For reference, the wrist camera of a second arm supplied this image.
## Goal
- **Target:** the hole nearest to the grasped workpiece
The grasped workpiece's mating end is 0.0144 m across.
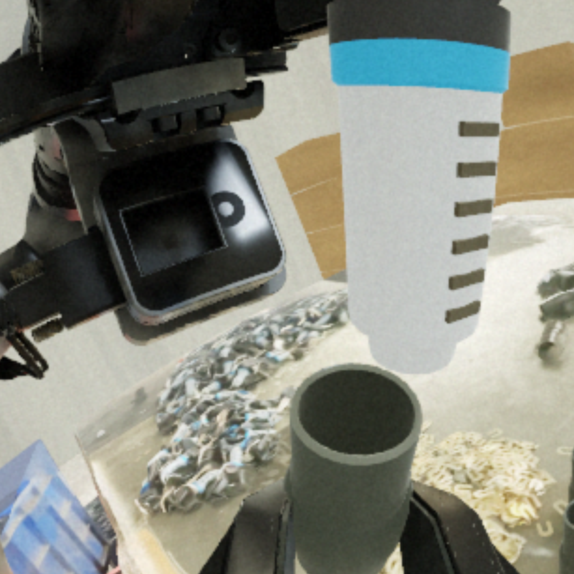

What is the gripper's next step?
Swing the grasped workpiece's tail end 6° right and 6° toward the camera, pivoting on its leading end. Move the grasped workpiece 6.0 mm left and 5.7 mm away from the camera. Then push it straight in.
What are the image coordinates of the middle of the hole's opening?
x=357, y=406
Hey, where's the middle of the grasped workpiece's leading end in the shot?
x=411, y=349
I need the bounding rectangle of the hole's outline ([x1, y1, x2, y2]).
[297, 365, 415, 454]
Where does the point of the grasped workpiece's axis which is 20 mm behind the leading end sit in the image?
x=418, y=183
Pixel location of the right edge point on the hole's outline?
x=416, y=416
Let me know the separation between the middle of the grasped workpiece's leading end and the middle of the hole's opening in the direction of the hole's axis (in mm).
17.6 mm
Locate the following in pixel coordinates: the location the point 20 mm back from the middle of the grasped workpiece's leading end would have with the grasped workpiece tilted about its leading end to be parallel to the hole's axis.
x=441, y=192
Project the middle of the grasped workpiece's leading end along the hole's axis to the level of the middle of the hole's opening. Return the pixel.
x=392, y=441
